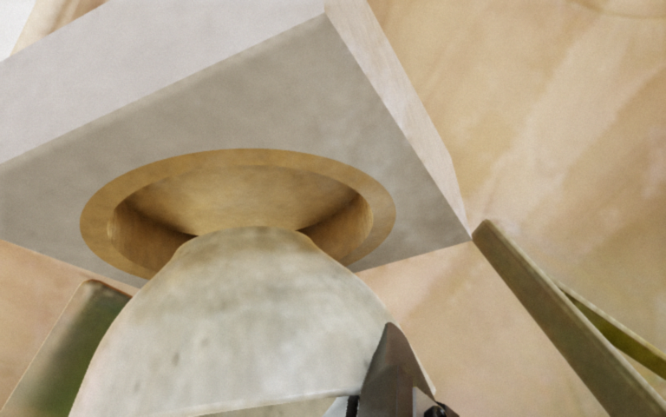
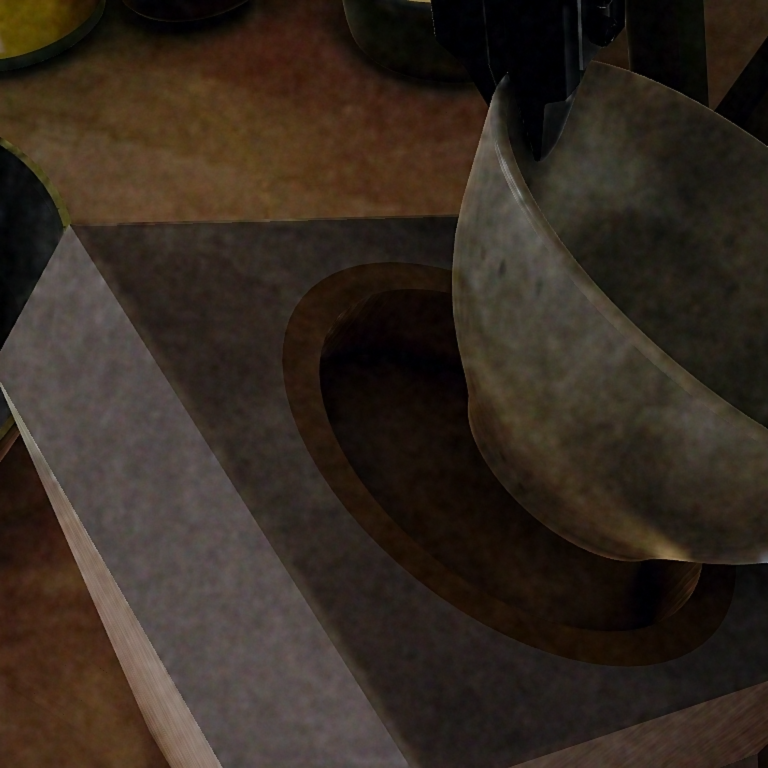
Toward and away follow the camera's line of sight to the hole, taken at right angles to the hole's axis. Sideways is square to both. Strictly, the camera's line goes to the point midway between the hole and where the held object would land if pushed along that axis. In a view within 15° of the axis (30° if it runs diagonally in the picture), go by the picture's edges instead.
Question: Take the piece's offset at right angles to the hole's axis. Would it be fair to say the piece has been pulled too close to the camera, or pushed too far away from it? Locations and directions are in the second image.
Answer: pushed

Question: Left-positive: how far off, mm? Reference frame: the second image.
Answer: -10.0 mm

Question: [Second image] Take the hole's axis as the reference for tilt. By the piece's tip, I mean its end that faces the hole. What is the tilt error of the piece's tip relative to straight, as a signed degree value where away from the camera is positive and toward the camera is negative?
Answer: -3°

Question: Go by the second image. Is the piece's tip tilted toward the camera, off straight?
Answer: Yes.

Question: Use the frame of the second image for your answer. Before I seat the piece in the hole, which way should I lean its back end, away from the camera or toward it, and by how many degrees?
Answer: Toward the camera, by 3 degrees.

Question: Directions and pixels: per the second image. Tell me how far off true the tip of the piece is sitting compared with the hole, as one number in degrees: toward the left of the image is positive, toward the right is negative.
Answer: 2°
